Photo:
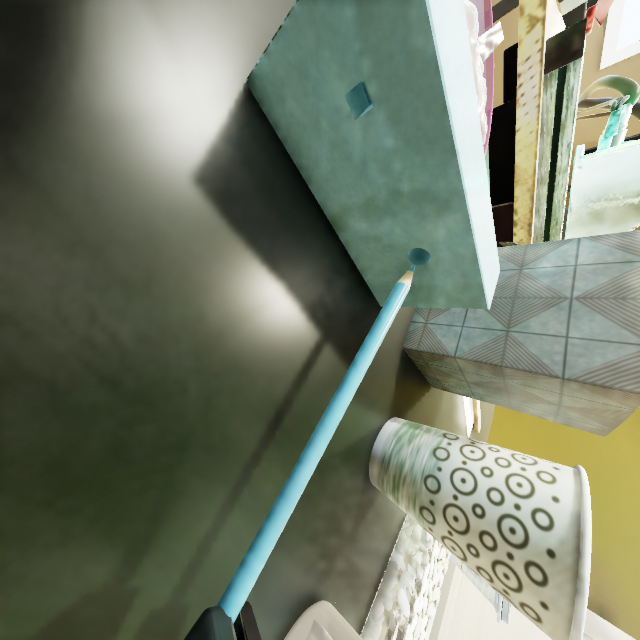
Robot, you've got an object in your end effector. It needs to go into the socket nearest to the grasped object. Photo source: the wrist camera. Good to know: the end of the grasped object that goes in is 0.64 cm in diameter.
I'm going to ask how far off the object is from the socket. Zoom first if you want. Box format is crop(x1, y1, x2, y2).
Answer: crop(380, 220, 480, 320)
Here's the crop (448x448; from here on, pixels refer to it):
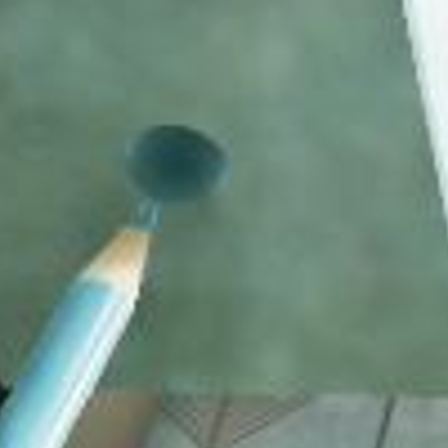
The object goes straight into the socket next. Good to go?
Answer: No. Swing the object's rear end 2° right and 5° closer to the camera, pivoting on its leading end. Then guide it straight in.
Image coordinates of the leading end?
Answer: (153,202)
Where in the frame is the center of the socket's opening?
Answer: (174,165)
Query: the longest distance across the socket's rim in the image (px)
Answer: 103 px
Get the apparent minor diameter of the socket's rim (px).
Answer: 76 px
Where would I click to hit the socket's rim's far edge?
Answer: (158,198)
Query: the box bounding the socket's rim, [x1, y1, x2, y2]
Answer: [125, 125, 226, 202]
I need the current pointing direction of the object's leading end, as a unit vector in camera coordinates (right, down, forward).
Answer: [0.52, -0.80, 0.30]
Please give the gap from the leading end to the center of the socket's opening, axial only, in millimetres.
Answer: 6.1 mm
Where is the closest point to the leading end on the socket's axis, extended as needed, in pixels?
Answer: (156,202)
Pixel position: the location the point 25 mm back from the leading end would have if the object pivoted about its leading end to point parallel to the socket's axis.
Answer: (71,371)
